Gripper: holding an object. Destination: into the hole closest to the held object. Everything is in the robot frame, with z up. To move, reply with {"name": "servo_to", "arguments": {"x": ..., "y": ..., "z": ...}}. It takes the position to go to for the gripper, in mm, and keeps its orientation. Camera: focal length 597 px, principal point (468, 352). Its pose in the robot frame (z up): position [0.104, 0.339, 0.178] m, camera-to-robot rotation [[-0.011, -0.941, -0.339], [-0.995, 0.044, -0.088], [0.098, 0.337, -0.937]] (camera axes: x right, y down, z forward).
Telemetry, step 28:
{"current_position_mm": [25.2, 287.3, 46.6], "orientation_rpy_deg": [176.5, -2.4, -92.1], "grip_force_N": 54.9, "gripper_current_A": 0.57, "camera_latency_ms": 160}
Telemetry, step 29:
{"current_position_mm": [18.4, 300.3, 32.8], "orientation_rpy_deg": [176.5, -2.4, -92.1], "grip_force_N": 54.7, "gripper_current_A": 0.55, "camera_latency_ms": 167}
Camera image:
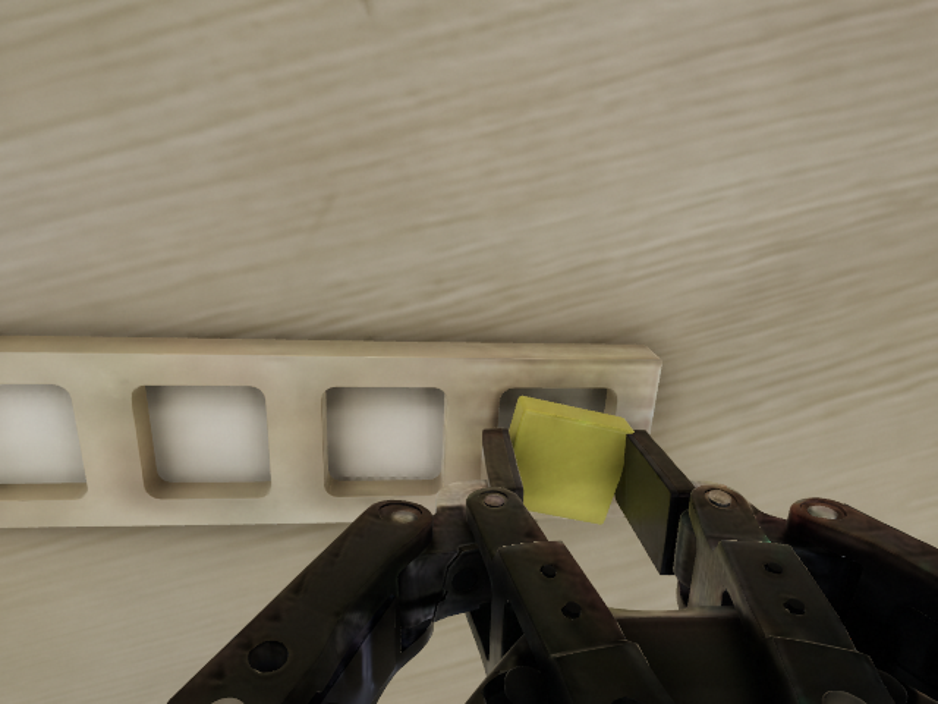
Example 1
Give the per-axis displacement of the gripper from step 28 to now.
[-6.8, 13.0, -13.8]
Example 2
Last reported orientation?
[176.5, -2.4, -92.1]
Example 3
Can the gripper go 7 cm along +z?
{"name": "servo_to", "arguments": {"x": 18.4, "y": 300.3, "z": 102.8}}
